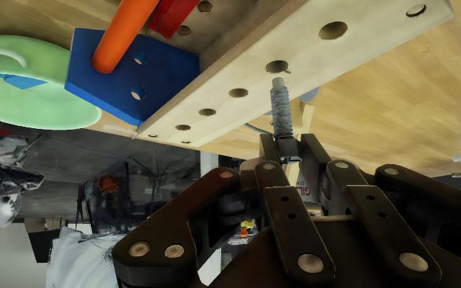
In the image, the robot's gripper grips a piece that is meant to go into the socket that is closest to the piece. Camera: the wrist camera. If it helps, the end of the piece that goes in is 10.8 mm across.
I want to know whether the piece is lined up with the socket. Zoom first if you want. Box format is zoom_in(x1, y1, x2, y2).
zoom_in(210, 30, 330, 150)
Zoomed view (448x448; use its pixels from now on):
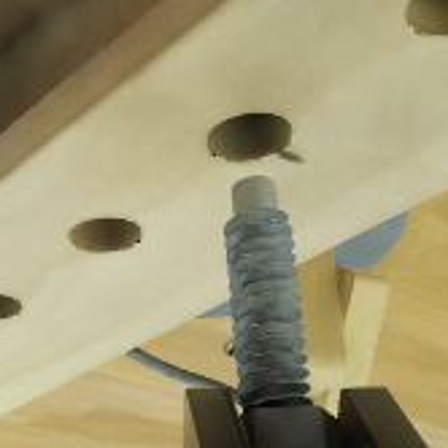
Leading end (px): (253, 185)
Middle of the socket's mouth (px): (249, 138)
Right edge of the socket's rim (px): (293, 132)
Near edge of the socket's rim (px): (247, 114)
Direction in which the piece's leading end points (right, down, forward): [-0.04, -0.95, 0.31]
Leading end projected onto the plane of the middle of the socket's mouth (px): (247, 131)
